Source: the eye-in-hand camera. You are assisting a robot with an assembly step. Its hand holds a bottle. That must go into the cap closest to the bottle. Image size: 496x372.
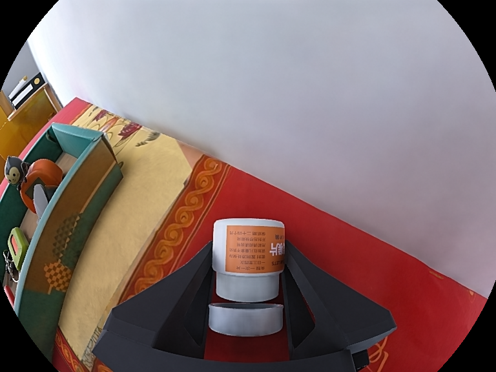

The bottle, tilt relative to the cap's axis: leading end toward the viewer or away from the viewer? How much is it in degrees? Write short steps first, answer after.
If it were straight, the bottle would be seen about 89° from end-on
It's seen about 74° from end-on
Its rear end leans 89 - 74 = 15° toward the viewer, so its leading end points away from the viewer
=> 15° away

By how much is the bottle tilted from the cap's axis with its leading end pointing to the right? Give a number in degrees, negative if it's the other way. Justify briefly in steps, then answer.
Leading end at (247, 292)
30 mm back along its center line: (248, 242)
If it were straight, that would be at (248, 244)
The difference has a component of 0.5 px to the right
At about 1.67 px/mm, that's 0.5 / 1.67 = 0.3 mm
Its rear end leans asin(0.3 / 30) = 1° that way, so its leading end points to the left
=> -1
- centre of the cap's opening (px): (246, 305)
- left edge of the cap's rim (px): (213, 303)
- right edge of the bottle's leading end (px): (278, 292)
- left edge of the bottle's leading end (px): (216, 290)
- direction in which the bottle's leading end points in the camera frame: [-0.03, 0.95, -0.30]
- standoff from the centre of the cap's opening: 8.0 mm
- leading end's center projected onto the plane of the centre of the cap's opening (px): (247, 305)
